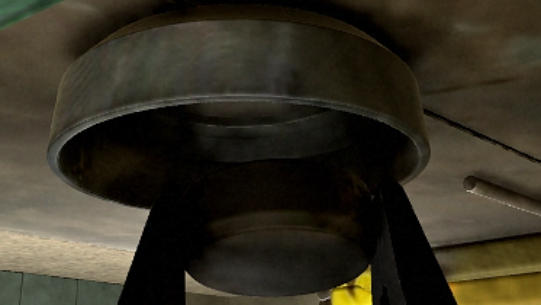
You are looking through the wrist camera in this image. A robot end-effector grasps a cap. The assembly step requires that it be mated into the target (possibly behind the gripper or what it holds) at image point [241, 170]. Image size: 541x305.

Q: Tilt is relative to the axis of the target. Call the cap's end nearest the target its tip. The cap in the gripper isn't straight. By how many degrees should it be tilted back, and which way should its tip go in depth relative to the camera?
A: 10.9°, tip toward the camera
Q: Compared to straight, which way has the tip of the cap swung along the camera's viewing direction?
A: Away from the camera
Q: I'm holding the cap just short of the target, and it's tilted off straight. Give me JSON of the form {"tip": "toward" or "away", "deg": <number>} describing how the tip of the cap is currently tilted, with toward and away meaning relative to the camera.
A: {"tip": "away", "deg": 10.9}
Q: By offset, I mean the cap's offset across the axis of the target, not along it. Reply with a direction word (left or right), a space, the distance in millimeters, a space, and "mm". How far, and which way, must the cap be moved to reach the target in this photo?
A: left 5.7 mm
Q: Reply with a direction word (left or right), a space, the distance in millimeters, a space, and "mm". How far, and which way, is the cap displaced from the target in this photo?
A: right 5.7 mm
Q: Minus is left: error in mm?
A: 5.7 mm
